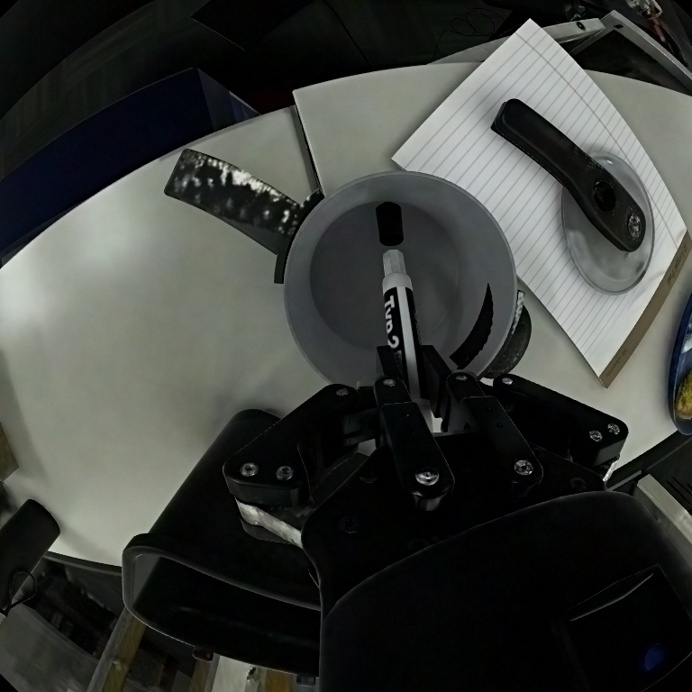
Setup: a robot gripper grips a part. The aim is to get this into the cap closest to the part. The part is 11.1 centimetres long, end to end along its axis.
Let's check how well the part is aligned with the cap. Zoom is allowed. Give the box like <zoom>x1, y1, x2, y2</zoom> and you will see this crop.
<zoom>320, 200, 460, 340</zoom>
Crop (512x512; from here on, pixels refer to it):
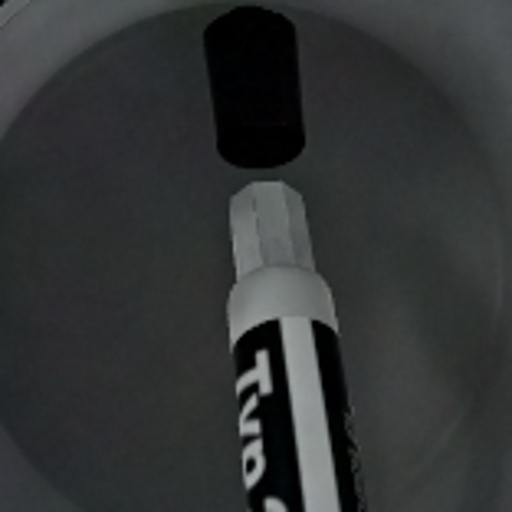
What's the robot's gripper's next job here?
Swing the part's tail end 2 degrees left and 13 degrees farther from the camera, pivoting on its leading end. Shift the part 4 mm farther from the camera. Then guide it straight in.
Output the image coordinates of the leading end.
(265, 206)
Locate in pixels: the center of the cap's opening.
(261, 146)
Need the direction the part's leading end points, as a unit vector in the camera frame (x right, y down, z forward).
[-0.03, -0.88, 0.46]
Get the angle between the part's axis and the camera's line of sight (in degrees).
47 degrees
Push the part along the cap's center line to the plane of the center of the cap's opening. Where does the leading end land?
(257, 135)
